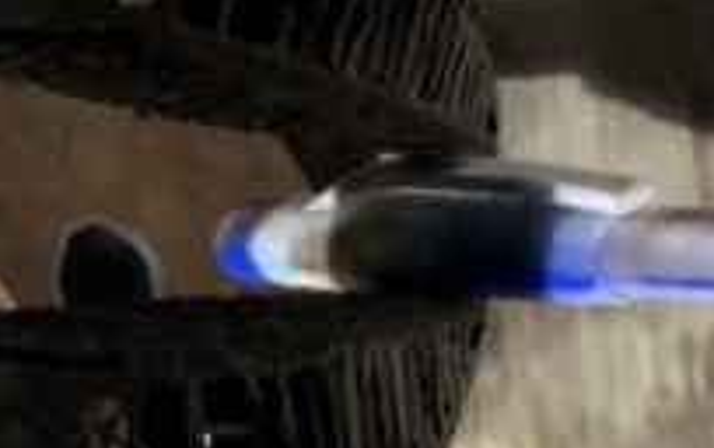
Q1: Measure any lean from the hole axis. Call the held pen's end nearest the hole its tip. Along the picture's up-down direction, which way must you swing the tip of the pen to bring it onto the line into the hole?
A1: Downward
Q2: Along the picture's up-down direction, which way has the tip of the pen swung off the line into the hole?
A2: Upward
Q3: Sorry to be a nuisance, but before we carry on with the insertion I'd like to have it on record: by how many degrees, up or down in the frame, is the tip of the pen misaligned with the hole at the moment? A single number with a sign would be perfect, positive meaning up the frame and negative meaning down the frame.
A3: +13°
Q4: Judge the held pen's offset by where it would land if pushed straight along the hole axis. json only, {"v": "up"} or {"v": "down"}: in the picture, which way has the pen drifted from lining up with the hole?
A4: {"v": "down"}
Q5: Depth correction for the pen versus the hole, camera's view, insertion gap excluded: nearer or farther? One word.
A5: nearer
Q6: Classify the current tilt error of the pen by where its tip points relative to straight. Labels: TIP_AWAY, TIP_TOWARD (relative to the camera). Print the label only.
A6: TIP_AWAY
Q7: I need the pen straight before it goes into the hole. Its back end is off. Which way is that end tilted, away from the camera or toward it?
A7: Toward the camera.
